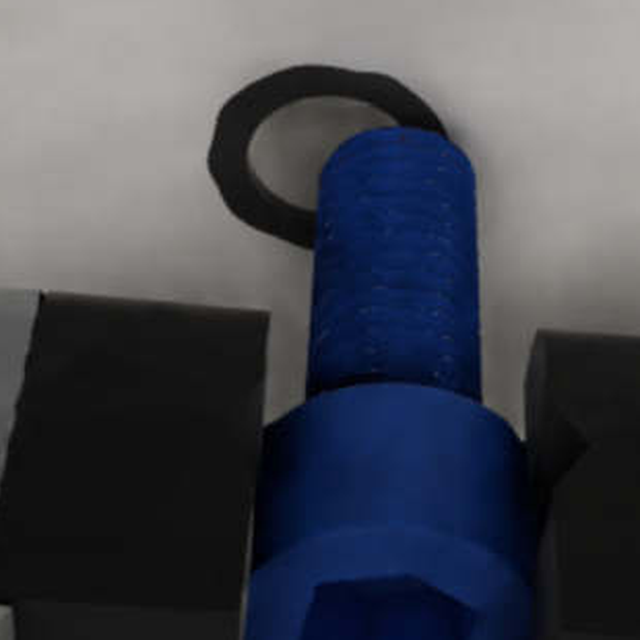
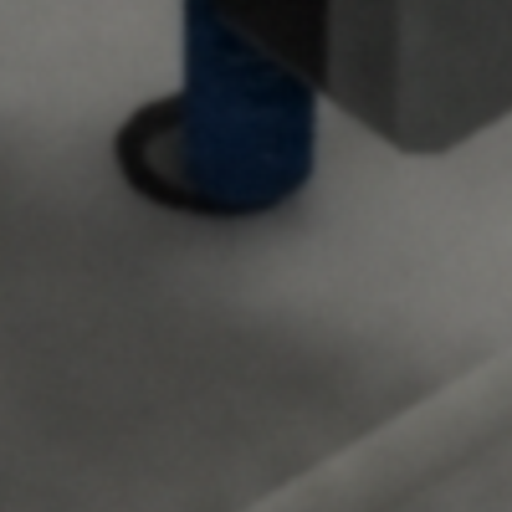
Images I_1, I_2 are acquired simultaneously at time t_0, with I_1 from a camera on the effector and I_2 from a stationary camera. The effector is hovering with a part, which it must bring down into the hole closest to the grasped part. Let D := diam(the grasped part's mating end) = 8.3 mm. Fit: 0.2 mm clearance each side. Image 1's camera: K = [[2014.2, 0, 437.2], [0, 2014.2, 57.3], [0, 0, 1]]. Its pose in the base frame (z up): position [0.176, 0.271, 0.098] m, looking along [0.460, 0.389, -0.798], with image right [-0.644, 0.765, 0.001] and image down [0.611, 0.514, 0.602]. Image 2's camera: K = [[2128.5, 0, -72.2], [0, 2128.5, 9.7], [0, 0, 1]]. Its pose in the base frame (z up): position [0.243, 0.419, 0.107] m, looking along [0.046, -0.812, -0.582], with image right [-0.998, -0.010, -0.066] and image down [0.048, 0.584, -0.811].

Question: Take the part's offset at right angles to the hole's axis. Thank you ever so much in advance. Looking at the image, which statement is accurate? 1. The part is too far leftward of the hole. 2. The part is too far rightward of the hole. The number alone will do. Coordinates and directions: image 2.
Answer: 2

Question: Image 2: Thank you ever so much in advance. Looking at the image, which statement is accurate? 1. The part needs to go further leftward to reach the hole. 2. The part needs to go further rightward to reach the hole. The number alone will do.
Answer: 1

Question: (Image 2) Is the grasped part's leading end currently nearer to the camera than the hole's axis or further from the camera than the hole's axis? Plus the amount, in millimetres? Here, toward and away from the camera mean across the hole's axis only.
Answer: nearer, 2.6 mm
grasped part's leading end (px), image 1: (397, 179)
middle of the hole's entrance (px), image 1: (331, 162)
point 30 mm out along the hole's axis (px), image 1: (301, 637)
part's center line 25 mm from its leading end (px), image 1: (386, 563)
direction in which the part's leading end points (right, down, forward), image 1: [0.00, -0.60, 0.80]
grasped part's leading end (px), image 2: (247, 165)
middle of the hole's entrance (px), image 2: (212, 150)
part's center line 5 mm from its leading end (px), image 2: (249, 104)
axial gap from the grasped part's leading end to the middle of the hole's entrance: 1.0 mm
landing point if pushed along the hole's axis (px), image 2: (247, 177)
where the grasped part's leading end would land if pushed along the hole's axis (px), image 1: (397, 167)

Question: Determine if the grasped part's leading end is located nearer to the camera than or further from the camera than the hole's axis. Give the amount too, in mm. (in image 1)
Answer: further, 0.2 mm

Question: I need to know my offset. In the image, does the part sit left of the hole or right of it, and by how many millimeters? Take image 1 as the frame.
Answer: Right of it, 3.5 mm

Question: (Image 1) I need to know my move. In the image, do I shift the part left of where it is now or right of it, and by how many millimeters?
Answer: Left of it, 3.5 mm

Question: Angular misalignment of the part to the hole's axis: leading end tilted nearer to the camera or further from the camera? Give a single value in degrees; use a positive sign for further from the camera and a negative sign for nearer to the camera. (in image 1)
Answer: 0

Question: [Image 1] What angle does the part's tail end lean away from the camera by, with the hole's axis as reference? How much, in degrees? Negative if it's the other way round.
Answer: 0
